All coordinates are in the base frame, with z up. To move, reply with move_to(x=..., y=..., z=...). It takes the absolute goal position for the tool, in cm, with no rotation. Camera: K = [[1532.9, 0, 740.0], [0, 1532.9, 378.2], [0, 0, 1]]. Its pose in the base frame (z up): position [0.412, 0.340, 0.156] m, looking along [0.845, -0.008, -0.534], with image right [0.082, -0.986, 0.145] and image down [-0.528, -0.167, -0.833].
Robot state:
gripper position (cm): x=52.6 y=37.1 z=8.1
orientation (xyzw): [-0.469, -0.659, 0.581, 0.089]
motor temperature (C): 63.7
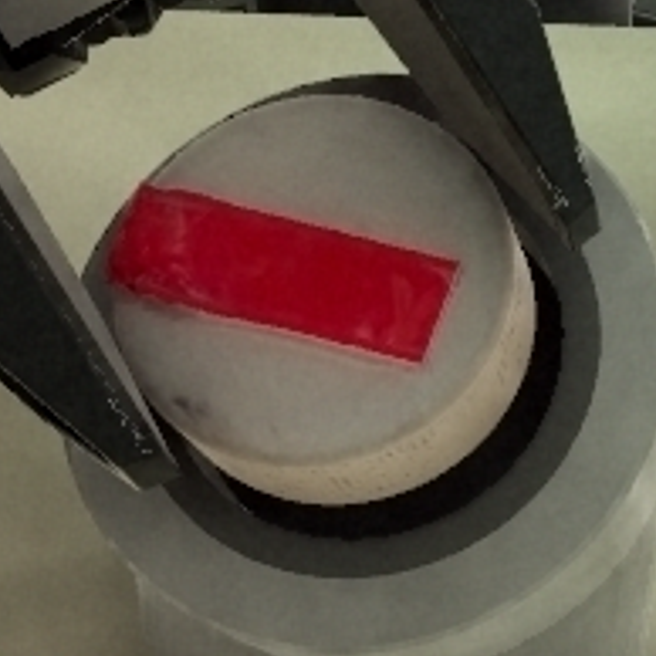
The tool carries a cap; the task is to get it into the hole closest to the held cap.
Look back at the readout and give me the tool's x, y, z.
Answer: x=52.6 y=37.1 z=8.1

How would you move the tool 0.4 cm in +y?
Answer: move_to(x=52.6, y=37.5, z=8.1)
